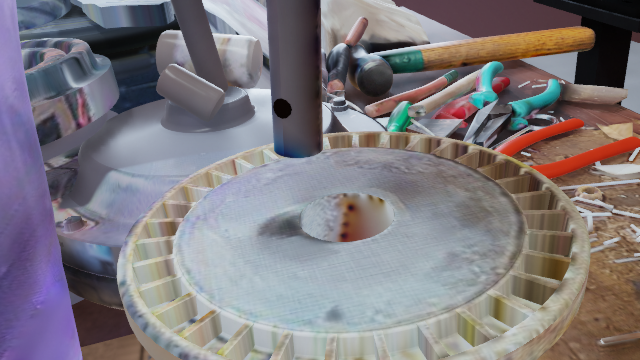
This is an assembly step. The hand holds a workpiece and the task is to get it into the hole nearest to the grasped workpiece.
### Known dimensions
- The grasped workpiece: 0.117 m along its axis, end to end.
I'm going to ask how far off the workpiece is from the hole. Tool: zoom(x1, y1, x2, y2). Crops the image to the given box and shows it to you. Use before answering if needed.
zoom(150, 0, 490, 340)
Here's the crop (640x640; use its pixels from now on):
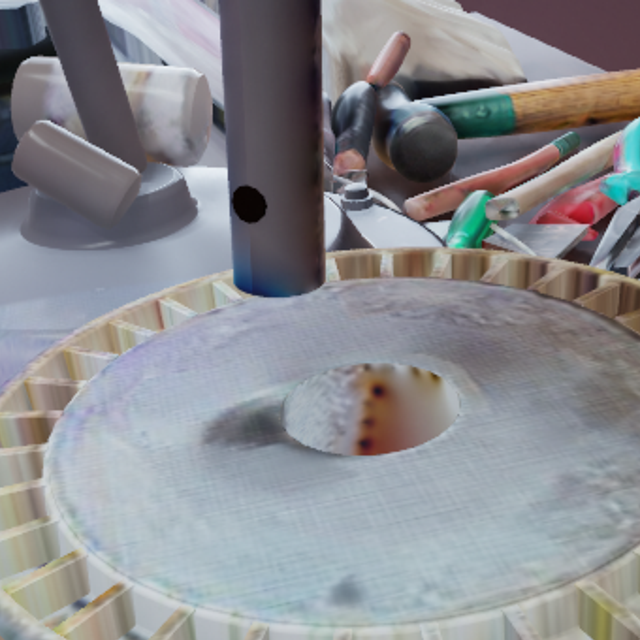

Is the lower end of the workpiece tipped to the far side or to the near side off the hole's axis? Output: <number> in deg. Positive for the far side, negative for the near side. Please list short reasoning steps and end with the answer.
Lower end at (279, 281)
30 mm back along its center line: (272, 81)
If it were straight, that would be at (257, 84)
The difference has a component of 2.2 px to the far side
At about 1.71 px/mm, that's 2.2 / 1.71 = 1.3 mm
Its top leans asin(1.3 / 30) = 2° that way, so its lower end points to the near side
Answer: -2

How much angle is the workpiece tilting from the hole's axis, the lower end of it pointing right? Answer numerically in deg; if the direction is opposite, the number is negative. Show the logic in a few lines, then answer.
Lower end at (279, 281)
30 mm back along its center line: (272, 81)
If it were straight, that would be at (257, 84)
The difference has a component of 14.9 px right
At about 7.19 px/mm, that's 14.9 / 7.19 = 2.1 mm
Its top leans asin(2.1 / 30) = 4° that way, so its lower end points left
Answer: -4

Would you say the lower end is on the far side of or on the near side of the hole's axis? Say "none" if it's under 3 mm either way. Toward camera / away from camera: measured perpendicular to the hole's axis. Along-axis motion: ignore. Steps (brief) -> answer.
Lower end at (279, 281), hole at (369, 406)
Gap along the axis ≈ 18.0 mm
Pushed straight in, it lands at (291, 385)
Its miss has a component of 27.7 px to the far side
Scale that way ≈ 3.21 px/mm
Offset = 27.7 / 3.21 = 8.6 mm
Answer: far side
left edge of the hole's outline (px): (278, 414)
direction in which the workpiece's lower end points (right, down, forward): [0.02, 0.91, 0.41]
